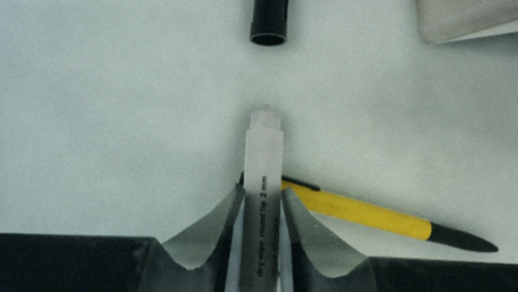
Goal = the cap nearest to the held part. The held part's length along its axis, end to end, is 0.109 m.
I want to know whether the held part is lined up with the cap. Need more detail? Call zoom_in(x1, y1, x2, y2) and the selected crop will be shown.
zoom_in(130, 30, 350, 250)
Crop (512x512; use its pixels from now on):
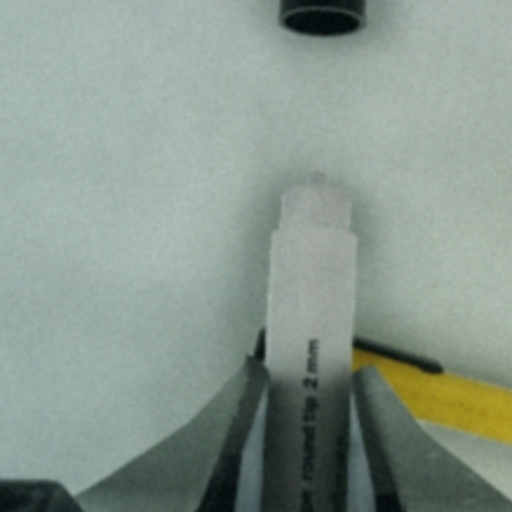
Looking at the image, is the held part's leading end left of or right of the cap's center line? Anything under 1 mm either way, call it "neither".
neither
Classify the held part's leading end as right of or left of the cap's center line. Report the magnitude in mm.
0 mm
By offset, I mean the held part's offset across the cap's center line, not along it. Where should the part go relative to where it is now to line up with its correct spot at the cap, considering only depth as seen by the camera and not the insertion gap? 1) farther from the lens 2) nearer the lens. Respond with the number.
2
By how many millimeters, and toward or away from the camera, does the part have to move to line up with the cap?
5 mm toward the camera.
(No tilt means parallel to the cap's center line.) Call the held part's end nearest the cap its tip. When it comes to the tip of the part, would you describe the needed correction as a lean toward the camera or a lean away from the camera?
Toward
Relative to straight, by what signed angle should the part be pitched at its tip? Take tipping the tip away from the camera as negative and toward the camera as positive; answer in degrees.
+13°
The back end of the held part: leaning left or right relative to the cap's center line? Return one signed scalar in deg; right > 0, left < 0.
0
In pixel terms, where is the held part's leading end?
(318, 171)
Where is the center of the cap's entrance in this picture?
(322, 23)
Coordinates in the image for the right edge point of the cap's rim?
(360, 24)
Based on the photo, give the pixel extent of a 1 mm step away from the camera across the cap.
1.8
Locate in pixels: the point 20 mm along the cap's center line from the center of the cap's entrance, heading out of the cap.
(317, 131)
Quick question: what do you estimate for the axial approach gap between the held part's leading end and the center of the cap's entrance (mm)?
27 mm
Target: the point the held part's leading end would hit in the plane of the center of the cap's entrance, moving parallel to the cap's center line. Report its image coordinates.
(324, 31)
